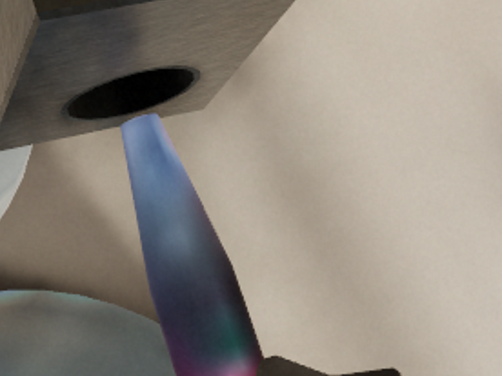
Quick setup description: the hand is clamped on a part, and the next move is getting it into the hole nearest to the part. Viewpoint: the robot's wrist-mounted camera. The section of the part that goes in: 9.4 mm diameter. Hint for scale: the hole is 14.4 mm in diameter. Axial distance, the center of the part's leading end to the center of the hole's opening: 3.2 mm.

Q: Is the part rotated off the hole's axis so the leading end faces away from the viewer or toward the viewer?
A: toward
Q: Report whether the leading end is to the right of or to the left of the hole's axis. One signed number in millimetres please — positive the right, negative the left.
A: 0.1
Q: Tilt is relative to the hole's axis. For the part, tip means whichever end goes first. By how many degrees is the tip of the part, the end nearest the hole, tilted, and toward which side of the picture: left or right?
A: 2° to the left
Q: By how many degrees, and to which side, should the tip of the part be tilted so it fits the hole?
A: 2° to the right
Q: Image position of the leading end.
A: (139, 120)
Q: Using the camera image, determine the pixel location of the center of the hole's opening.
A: (130, 94)
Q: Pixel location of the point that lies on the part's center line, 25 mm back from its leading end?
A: (210, 338)
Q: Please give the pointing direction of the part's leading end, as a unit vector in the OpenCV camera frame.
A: [-0.31, -0.95, 0.09]
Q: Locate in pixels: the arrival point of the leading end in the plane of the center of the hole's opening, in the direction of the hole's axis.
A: (131, 93)
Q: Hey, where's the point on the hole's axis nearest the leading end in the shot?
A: (138, 121)
